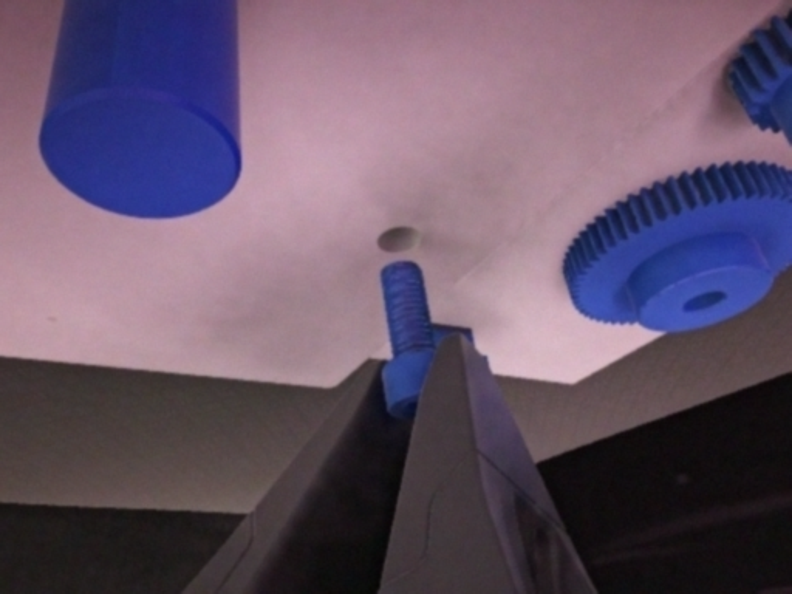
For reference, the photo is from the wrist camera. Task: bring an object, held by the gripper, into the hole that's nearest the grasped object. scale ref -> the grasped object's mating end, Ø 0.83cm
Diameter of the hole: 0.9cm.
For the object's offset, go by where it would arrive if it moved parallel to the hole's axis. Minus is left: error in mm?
-0.8 mm
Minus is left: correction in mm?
0.8 mm
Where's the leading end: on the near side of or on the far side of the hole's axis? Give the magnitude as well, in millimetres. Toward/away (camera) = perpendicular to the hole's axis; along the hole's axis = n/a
Near side, 2.4 mm
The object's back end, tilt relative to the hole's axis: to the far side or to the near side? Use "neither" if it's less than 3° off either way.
neither
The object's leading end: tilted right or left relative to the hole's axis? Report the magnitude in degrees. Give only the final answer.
Left, 1°
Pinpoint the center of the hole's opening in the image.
x=399, y=240
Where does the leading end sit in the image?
x=401, y=272
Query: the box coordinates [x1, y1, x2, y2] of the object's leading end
[380, 260, 421, 283]
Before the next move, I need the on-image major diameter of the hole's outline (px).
43 px
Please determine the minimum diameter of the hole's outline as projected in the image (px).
25 px
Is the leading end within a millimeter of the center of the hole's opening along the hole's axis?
No
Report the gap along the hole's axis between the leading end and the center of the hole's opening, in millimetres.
9.1 mm
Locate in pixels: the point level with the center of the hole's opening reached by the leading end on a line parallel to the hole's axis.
x=394, y=234
